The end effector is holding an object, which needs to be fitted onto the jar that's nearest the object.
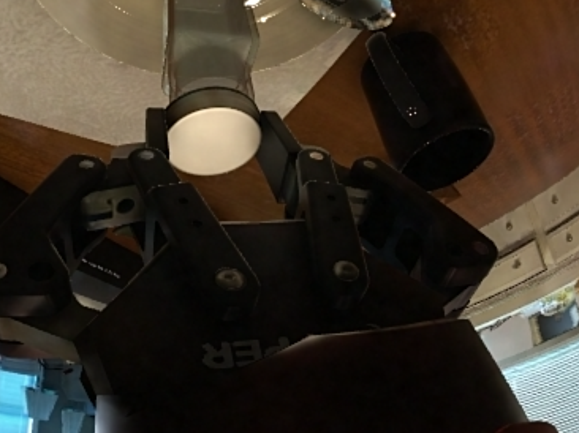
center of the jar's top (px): [212, 103]
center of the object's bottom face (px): [209, 125]
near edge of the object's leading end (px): [206, 85]
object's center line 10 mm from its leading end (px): [212, 142]
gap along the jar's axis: 9.1 mm
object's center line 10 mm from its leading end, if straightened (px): [210, 143]
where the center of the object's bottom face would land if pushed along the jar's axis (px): [208, 109]
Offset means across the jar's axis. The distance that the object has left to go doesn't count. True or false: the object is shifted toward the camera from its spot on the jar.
False
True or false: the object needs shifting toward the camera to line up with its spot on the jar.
True
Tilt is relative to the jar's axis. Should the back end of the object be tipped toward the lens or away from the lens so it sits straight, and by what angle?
Away from the lens, 5°
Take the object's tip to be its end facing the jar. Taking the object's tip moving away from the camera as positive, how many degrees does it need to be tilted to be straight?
-5°
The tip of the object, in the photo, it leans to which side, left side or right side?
left
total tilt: 7°
